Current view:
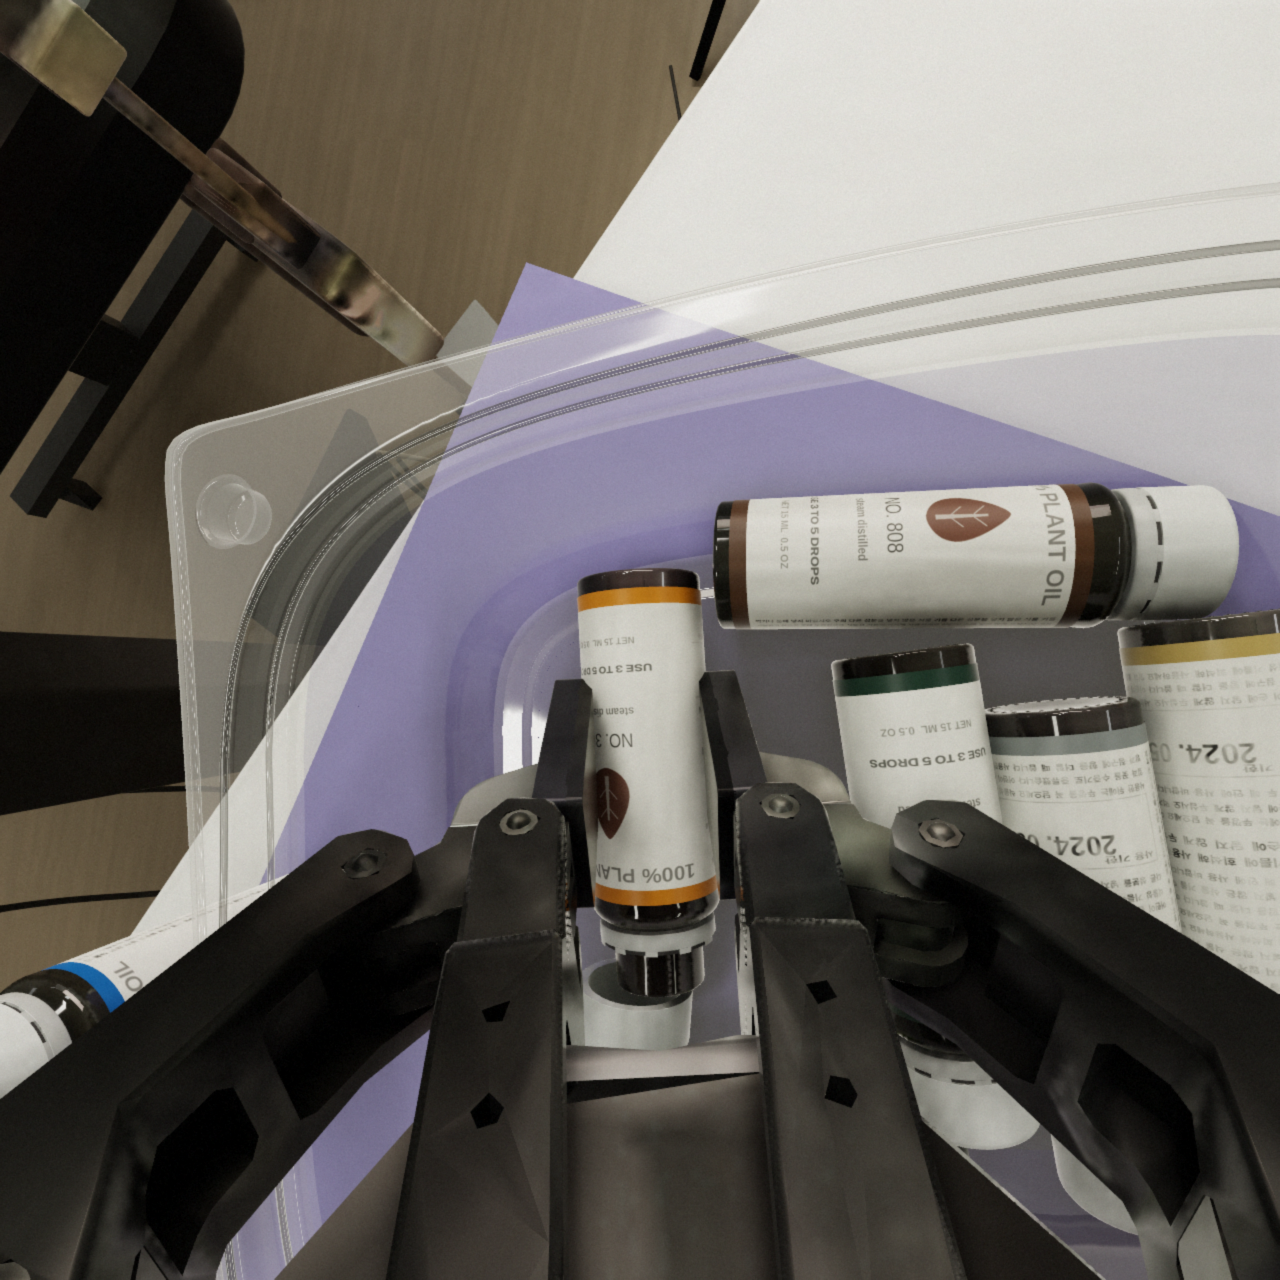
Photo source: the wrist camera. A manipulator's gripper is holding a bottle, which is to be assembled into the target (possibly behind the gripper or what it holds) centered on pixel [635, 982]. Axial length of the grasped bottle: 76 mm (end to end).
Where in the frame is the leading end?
(660, 978)
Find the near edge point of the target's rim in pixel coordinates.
(633, 1005)
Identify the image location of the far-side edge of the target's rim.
(637, 961)
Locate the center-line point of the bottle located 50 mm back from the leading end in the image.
(645, 710)
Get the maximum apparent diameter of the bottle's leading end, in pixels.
87 px
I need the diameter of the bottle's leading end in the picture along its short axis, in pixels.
37 px
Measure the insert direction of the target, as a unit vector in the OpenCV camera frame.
[-0.06, 1.00, -0.02]
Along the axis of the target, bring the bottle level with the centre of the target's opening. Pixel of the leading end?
(660, 985)
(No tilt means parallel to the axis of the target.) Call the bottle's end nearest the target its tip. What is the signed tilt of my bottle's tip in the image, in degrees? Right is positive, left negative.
7°
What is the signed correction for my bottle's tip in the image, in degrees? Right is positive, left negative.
-7°
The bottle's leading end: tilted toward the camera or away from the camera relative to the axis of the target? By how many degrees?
toward, 2°
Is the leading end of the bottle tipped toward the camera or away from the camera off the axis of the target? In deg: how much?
toward, 2°
